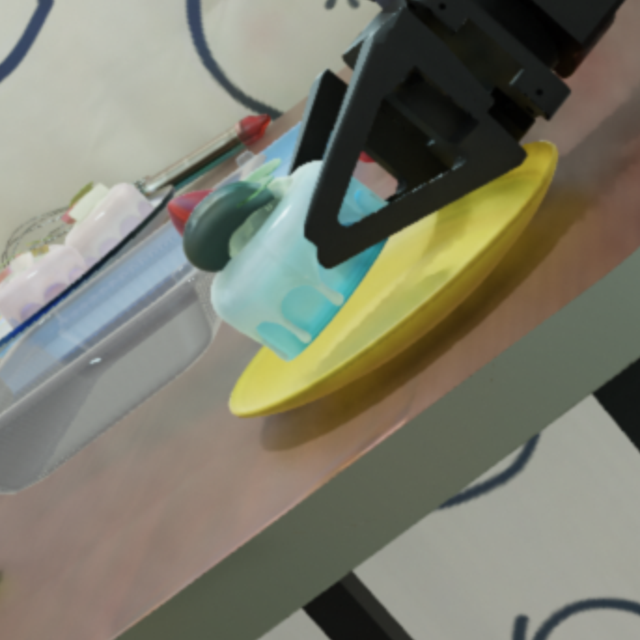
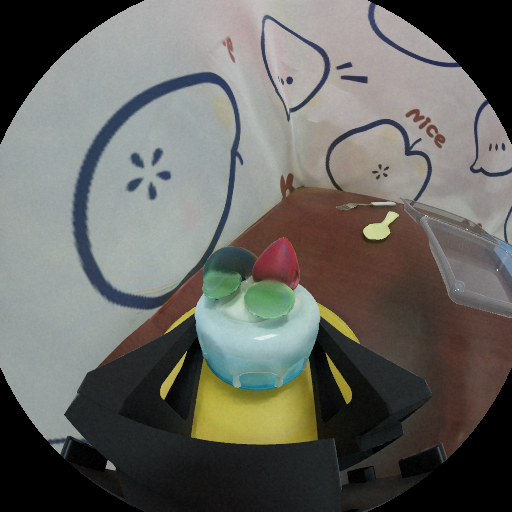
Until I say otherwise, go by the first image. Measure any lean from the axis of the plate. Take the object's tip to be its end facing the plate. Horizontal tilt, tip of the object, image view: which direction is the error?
Right
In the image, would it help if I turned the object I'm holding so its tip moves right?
No
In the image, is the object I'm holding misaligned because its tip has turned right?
Yes
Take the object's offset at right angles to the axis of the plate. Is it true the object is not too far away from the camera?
Yes
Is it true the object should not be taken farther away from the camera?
No
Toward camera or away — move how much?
2 mm away from the camera.
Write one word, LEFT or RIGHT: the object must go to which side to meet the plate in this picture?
RIGHT
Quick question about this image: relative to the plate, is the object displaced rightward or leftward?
It's displaced leftward.
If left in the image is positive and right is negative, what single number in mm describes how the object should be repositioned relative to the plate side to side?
-17 mm
